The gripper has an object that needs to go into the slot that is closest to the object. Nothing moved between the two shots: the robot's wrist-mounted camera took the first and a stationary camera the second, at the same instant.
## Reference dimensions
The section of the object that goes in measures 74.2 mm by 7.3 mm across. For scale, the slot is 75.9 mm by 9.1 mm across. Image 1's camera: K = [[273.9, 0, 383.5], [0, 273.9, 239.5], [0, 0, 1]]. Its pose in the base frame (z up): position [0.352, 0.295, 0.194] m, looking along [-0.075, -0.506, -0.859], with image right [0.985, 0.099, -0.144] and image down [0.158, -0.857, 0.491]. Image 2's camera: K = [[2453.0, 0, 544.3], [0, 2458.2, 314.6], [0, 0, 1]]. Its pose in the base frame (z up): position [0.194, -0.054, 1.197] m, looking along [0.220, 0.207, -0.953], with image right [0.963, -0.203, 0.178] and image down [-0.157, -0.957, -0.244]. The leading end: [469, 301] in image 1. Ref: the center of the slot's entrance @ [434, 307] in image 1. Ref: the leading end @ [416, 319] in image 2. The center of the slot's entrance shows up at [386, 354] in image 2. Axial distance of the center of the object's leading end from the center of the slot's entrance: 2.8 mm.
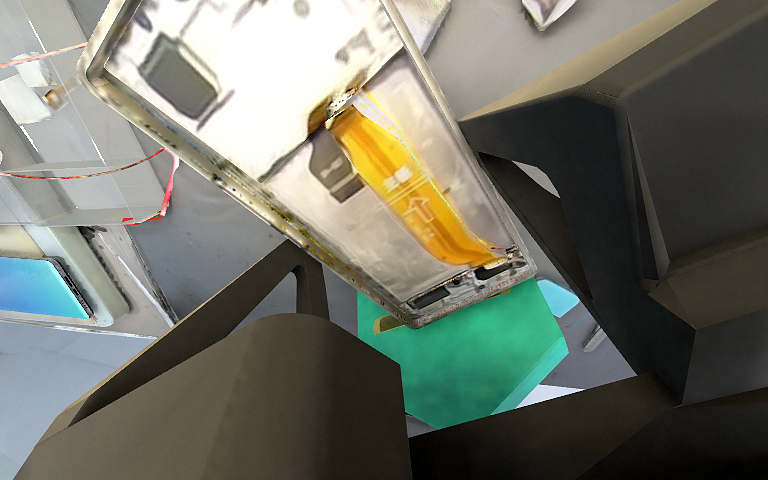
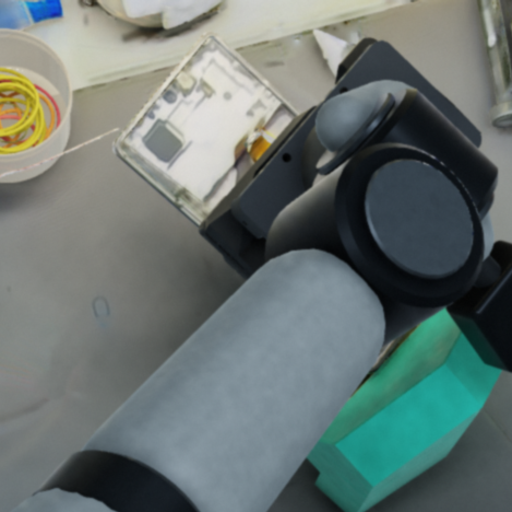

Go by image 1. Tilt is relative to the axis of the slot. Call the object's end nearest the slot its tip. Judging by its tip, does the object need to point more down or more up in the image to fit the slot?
up
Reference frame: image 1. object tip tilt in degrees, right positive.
5
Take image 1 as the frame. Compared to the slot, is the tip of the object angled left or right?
Right.
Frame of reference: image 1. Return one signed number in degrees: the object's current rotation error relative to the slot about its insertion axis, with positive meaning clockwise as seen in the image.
-5
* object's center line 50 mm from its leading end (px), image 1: [420, 247]
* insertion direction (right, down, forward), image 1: [0.53, 0.52, 0.68]
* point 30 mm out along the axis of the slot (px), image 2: [346, 309]
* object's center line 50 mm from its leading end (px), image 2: [338, 249]
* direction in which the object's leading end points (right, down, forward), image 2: [0.72, 0.65, 0.24]
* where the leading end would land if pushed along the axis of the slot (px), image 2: [420, 323]
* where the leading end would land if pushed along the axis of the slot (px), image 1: [471, 302]
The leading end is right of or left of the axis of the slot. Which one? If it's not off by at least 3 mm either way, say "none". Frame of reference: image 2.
right
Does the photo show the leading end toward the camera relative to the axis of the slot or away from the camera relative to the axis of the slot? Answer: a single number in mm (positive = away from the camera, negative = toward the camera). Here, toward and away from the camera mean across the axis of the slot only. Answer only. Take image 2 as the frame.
1.7
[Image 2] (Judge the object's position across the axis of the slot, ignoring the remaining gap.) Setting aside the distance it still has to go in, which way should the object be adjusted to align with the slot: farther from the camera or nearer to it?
Nearer
